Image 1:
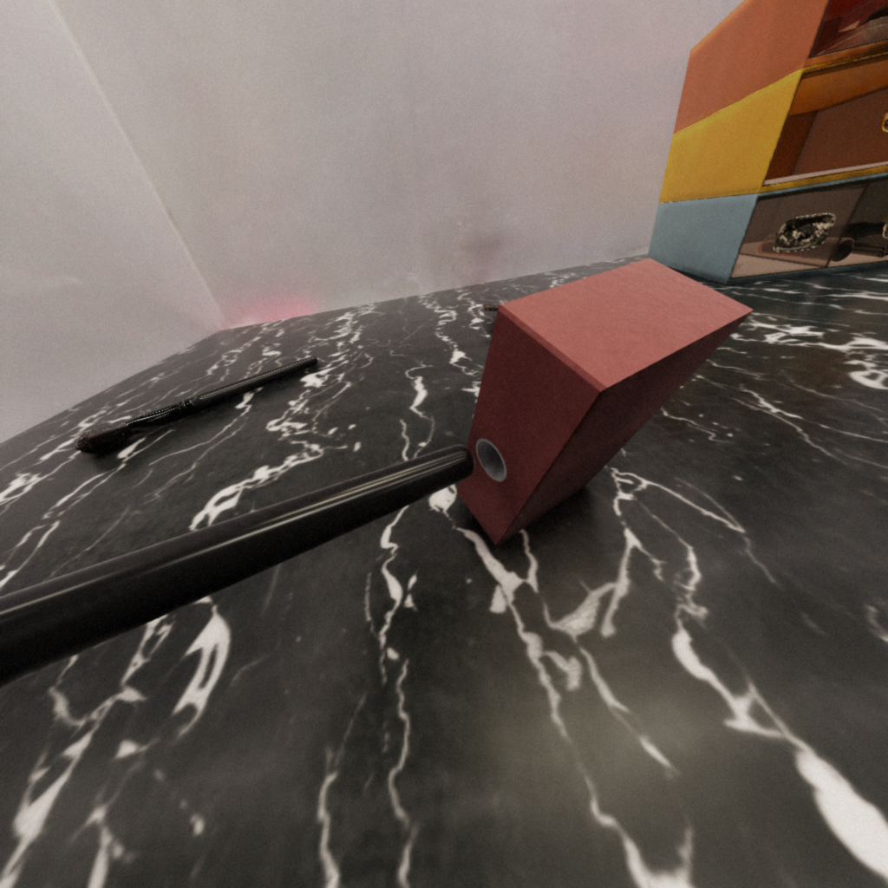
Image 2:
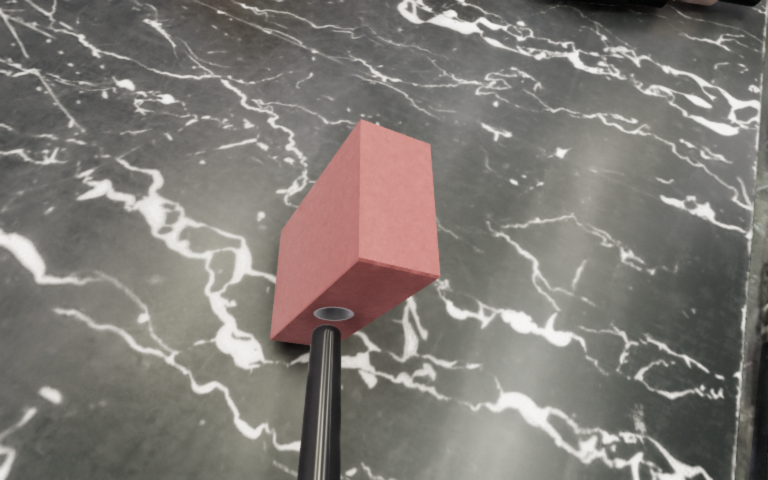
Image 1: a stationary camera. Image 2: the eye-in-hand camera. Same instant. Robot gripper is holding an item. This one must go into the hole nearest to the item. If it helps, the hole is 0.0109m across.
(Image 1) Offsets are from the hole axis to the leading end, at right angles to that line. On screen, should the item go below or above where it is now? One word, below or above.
below

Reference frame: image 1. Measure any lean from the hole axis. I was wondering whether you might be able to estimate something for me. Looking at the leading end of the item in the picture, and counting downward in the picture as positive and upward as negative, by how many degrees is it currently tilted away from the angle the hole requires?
+5°

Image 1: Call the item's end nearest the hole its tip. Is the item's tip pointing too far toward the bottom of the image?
Yes

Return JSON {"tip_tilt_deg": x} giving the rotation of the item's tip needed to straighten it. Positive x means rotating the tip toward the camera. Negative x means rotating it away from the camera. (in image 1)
{"tip_tilt_deg": 5}

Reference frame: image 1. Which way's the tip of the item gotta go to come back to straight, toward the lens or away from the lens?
Toward
